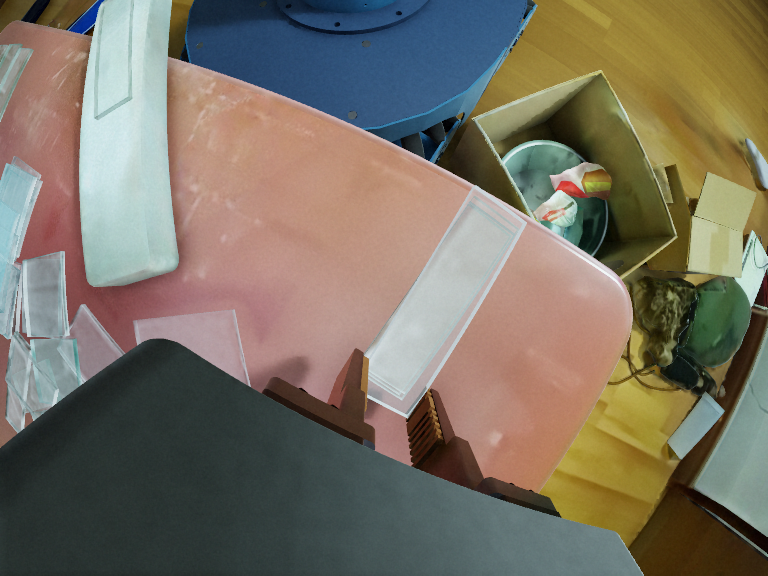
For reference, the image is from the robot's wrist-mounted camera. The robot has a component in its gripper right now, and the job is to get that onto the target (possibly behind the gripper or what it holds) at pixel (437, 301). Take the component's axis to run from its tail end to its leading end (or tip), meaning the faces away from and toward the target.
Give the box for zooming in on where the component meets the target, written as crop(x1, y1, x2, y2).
crop(320, 130, 630, 440)
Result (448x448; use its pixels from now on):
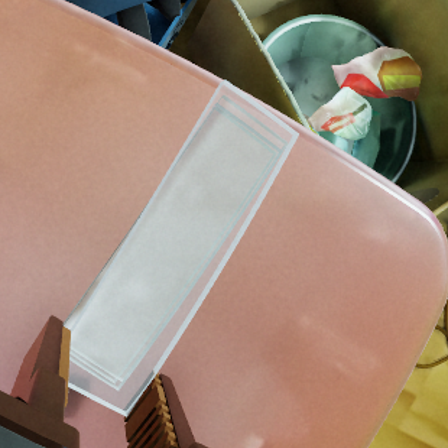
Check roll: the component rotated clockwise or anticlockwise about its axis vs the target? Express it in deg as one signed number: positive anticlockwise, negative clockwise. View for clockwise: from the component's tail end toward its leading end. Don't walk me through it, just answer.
3.0
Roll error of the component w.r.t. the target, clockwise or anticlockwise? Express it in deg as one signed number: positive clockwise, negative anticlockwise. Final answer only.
-3.0
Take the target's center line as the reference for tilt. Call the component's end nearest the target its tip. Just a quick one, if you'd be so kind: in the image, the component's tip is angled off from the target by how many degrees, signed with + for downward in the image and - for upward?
-2.8°
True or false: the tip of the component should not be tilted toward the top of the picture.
True
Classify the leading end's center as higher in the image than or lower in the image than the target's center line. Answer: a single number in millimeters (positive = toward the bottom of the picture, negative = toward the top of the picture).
-0.3
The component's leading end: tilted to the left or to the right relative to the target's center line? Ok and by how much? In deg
6.2° left
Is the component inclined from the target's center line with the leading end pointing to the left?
yes
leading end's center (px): (175, 250)
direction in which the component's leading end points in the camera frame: [-0.11, -0.09, 0.99]
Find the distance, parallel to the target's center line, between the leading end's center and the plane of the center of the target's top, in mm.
Hard to tell when looking along the axis: about 3 to 19 mm. A look from the side would help.
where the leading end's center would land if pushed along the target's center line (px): (169, 247)
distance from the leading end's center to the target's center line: 0.3 mm
